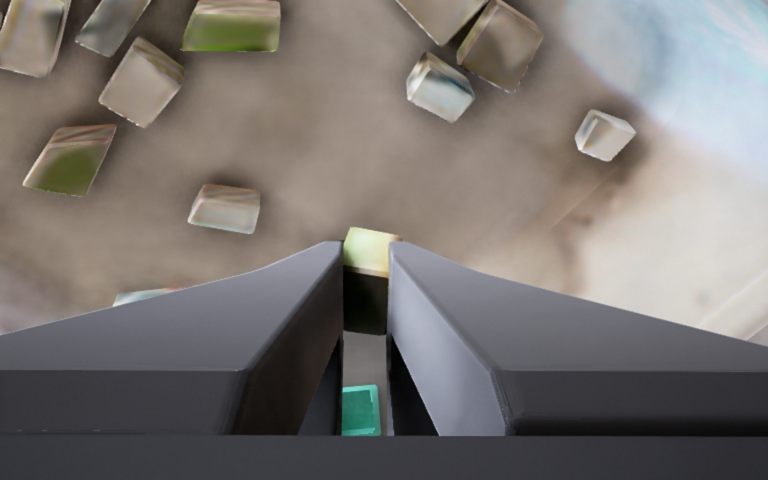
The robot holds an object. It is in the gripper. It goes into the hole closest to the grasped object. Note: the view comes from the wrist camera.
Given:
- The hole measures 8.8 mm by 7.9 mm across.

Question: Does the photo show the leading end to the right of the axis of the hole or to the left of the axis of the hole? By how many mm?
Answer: right, 5.2 mm
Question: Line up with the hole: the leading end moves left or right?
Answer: left
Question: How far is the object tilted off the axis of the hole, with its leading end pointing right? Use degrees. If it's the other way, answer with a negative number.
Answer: -5
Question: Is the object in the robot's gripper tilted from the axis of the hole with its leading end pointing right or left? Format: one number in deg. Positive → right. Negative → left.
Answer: -5
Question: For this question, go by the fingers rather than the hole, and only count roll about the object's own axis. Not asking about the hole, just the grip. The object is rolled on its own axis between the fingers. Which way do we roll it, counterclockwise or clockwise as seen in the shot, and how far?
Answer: Counterclockwise, 12°
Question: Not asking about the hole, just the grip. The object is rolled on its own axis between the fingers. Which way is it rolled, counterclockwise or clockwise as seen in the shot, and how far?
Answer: Clockwise, 12°
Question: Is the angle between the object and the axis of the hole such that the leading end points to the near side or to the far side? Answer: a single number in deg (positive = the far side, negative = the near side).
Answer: 11
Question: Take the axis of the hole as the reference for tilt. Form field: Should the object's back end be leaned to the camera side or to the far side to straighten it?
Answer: The back end should be leaned 11° to the far side.
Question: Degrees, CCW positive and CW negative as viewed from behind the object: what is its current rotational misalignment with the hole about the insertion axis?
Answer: -15°
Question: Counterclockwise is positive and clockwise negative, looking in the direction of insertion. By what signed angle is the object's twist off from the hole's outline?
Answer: -15°
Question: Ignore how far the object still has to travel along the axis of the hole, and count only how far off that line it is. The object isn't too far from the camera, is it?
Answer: Yes, it is.
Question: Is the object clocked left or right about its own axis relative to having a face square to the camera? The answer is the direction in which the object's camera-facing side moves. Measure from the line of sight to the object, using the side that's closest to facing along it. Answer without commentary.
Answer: left
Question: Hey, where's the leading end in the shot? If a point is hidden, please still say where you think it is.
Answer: (369,314)
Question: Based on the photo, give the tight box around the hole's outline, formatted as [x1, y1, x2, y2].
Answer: [316, 388, 374, 439]
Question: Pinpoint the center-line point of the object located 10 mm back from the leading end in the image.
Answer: (369,263)
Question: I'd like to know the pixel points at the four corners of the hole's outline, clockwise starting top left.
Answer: (316,394), (371,388), (374,433), (317,439)
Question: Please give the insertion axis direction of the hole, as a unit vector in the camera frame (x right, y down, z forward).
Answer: [0.09, 0.83, 0.56]
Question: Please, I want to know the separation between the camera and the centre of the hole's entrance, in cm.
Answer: 13.1 cm
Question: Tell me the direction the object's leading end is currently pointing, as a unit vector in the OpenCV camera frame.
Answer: [-0.02, 0.71, 0.70]
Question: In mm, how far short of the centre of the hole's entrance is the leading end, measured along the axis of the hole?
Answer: 12.5 mm
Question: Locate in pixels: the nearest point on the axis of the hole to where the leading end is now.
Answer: (334,345)
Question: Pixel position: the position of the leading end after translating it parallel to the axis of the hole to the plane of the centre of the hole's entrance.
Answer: (377,381)
